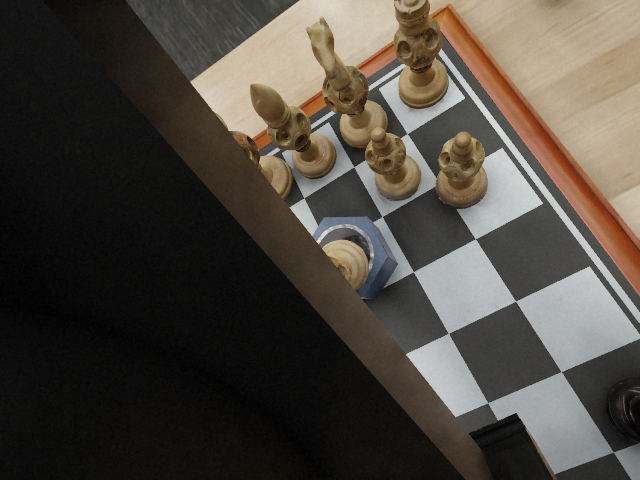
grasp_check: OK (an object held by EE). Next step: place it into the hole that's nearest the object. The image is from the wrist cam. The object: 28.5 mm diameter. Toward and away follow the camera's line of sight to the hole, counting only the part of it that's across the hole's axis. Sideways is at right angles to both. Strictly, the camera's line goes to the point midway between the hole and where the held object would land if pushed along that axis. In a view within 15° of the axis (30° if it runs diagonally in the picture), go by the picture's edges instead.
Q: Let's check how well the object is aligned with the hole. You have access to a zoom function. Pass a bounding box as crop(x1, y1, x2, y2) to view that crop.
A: crop(240, 170, 410, 340)
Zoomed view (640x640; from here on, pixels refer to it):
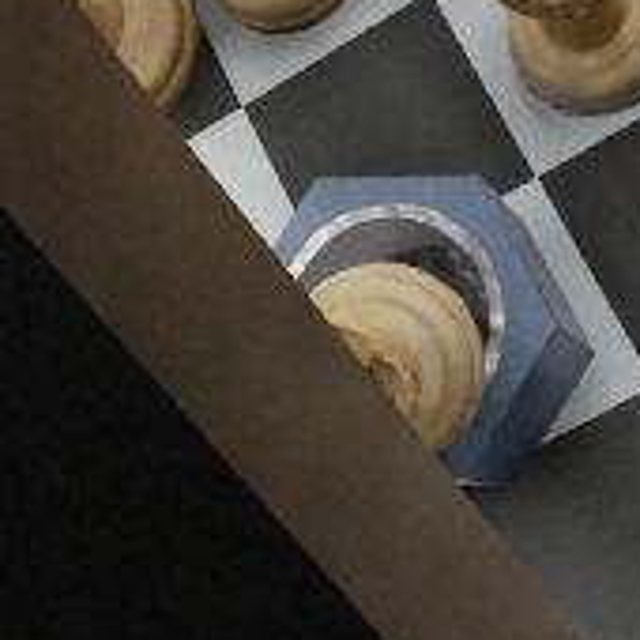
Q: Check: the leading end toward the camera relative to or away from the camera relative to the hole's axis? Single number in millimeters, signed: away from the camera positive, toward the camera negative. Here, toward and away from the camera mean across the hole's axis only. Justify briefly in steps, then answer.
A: Leading end at (385, 364), hole at (386, 322)
Gap along the axis ≈ 5.1 mm
Pushed straight in, it lands at (395, 368)
Its miss has a component of 27.1 px toward the camera
Scale that way ≈ 6.6 px/mm
Offset = 27.1 / 6.6 = 4.1 mm
Final answer: -4.1
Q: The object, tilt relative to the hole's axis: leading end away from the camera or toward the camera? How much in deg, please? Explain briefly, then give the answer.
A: Leading end at (385, 364)
10 mm back along its center line: (372, 374)
If it were straight, that would be at (363, 356)
The difference has a component of 14.6 px toward the camera
At about 7.09 px/mm, that's 14.6 / 7.09 = 2.1 mm
Its tail end leans asin(2.1 / 10) = 12° that way, so its leading end points away from the camera
Final answer: away, 12°
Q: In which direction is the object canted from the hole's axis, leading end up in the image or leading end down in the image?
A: up
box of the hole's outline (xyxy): [287, 216, 489, 429]
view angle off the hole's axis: 19°
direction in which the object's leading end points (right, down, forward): [0.23, -0.07, 0.97]
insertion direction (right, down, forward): [0.34, 0.18, 0.92]
